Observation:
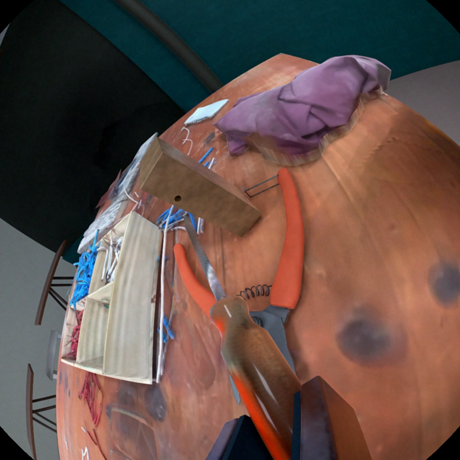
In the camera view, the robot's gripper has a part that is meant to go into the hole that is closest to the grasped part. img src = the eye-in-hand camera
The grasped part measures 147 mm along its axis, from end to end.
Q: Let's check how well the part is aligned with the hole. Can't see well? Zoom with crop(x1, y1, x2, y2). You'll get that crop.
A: crop(130, 180, 230, 280)
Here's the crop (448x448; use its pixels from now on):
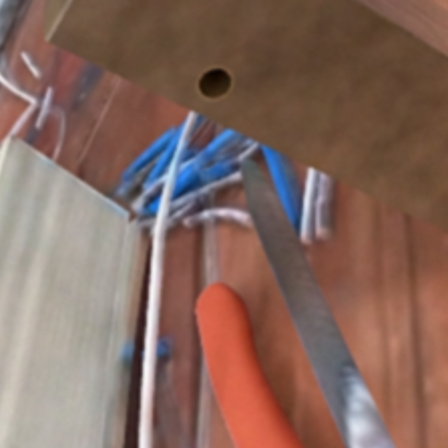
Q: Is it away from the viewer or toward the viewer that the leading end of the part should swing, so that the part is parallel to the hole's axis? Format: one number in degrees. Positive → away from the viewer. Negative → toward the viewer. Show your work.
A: Leading end at (248, 166)
30 mm back along its center line: (308, 302)
If it were straight, that would be at (306, 306)
The difference has a component of 2.4 px toward the viewer
At about 6.6 px/mm, that's 2.4 / 6.6 = 0.4 mm
Its back end leans asin(0.4 / 30) = 1° that way, so its leading end points away from the viewer
So: -1
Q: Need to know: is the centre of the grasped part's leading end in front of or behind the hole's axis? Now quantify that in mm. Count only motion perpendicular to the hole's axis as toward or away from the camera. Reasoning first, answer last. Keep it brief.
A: Leading end at (248, 166), hole at (215, 83)
Gap along the axis ≈ 22.4 mm
Pushed straight in, it lands at (218, 92)
Its miss has a component of 9.5 px away from the viewer
Scale that way ≈ 5.62 px/mm
Offset = 9.5 / 5.62 = 1.7 mm
So: Behind, 1.7 mm
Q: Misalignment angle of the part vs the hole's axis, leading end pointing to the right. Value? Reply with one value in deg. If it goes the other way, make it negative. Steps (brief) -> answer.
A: Leading end at (248, 166)
30 mm back along its center line: (308, 302)
If it were straight, that would be at (306, 306)
The difference has a component of 3.2 px to the right
At about 8.94 px/mm, that's 3.2 / 8.94 = 0.4 mm
Its back end leans asin(0.4 / 30) = 1° that way, so its leading end points to the left
So: -1
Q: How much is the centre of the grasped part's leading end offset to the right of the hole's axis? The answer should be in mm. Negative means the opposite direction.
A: 0.0
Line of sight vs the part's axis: 33°
